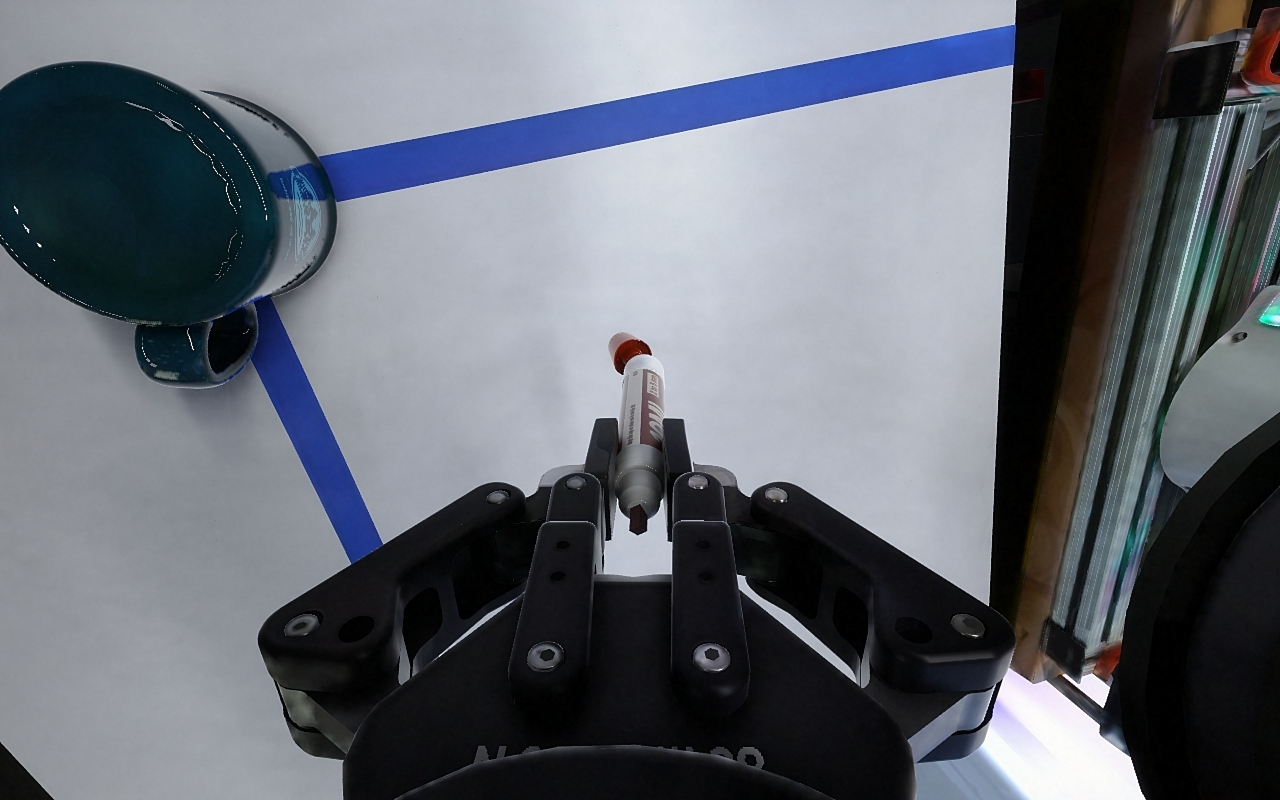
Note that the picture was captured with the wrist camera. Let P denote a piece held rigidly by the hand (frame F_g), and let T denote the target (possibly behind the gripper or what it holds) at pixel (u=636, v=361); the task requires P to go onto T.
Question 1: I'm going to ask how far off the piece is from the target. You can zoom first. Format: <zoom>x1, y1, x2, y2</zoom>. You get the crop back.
<zoom>590, 330, 690, 430</zoom>
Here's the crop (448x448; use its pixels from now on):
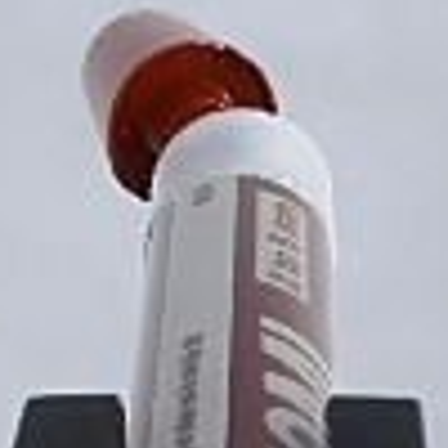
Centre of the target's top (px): (207, 141)
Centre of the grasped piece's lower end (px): (241, 192)
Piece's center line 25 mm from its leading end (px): (238, 294)
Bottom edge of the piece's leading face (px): (241, 274)
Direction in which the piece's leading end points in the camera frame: [0.02, -0.41, 0.91]
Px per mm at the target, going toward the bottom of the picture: 9.5
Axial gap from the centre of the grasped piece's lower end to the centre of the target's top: 9 mm
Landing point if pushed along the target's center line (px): (218, 167)
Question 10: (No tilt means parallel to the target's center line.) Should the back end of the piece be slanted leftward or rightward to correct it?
It should be slanted rightward.
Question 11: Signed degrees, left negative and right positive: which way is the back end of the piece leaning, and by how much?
-16°
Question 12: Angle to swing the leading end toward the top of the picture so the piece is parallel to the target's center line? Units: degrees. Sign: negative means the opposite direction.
-4
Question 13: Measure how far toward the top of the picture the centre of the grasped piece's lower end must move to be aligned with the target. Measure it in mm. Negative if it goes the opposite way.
3
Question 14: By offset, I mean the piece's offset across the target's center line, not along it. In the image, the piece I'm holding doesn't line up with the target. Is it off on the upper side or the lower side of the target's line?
lower
